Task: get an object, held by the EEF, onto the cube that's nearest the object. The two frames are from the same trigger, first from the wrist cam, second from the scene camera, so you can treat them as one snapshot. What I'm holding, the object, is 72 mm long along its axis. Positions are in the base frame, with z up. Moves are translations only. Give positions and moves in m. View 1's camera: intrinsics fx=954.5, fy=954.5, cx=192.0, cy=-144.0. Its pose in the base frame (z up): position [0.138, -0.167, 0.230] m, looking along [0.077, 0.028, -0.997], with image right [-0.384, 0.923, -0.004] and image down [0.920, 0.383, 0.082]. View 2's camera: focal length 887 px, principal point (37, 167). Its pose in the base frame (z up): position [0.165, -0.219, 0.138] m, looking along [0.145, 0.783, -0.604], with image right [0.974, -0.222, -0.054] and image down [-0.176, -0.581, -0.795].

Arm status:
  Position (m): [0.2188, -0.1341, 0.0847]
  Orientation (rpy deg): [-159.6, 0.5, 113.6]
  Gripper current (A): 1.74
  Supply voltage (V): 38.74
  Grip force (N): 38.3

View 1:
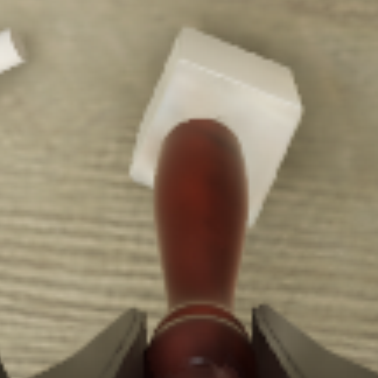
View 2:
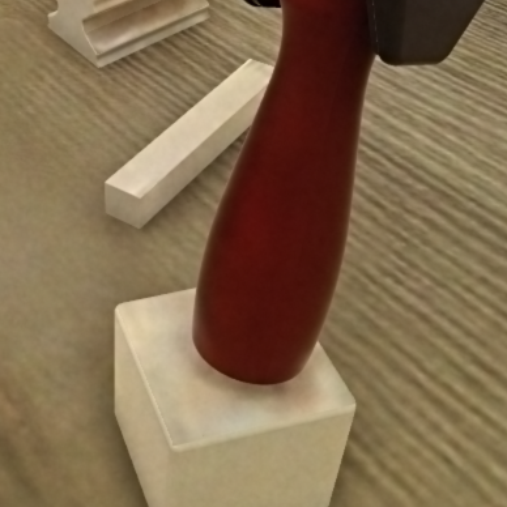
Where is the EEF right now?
[0.2188, -0.1341, 0.0847]
